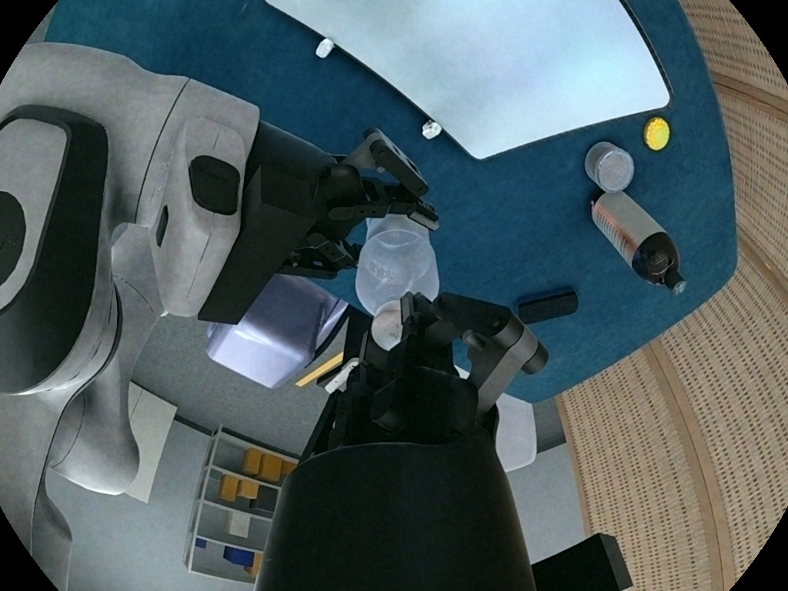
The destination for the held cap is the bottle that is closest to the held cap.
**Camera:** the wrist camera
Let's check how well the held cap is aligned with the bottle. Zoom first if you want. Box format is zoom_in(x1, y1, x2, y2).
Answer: zoom_in(370, 270, 470, 370)
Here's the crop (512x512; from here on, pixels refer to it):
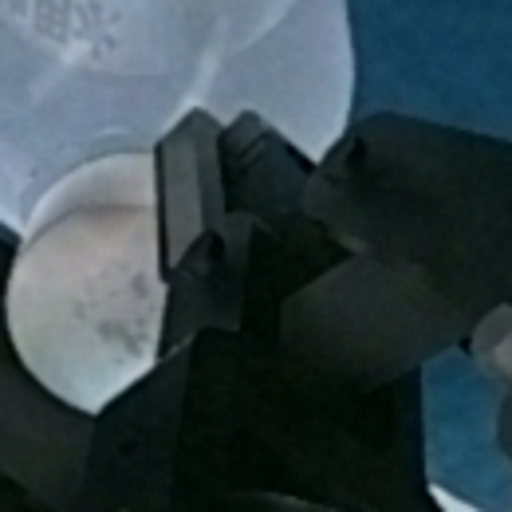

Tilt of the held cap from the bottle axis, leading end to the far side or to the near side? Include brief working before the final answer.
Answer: Leading end at (138, 261)
10 mm back along its center line: (132, 297)
If it were straight, that would be at (137, 322)
The difference has a component of 19.7 px to the near side
At about 5.21 px/mm, that's 19.7 / 5.21 = 3.8 mm
Its back end leans asin(3.8 / 10) = 22° that way, so its leading end points to the far side
Final answer: far side

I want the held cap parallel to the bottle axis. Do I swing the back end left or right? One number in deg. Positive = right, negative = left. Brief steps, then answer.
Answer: Leading end at (138, 261)
10 mm back along its center line: (132, 297)
If it were straight, that would be at (137, 322)
The difference has a component of 5.3 px left
At about 8.14 px/mm, that's 5.3 / 8.14 = 0.7 mm
Its back end leans asin(0.7 / 10) = 4° that way, so its leading end points right
Final answer: 4

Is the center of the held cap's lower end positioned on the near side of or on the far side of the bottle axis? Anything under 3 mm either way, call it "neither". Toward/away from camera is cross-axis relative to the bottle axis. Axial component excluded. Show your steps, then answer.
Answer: Leading end at (138, 261), bottle at (137, 217)
Gap along the axis ≈ 7.8 mm
Pushed straight on, it lands at (139, 217)
Its miss has a component of 0.1 px to the near side
Scale that way ≈ 5.22 px/mm
Offset = 0.1 / 5.22 = 0.0 mm
Final answer: neither

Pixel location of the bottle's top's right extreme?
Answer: (256, 218)

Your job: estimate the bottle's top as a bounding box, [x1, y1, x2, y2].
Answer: [21, 133, 254, 294]

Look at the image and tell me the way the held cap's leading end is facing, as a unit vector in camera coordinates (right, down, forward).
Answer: [0.08, -0.36, 0.93]

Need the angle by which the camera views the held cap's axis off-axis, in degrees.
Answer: 26°

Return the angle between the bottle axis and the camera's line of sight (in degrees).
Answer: 47°

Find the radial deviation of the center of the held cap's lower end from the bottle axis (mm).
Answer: 0.2 mm
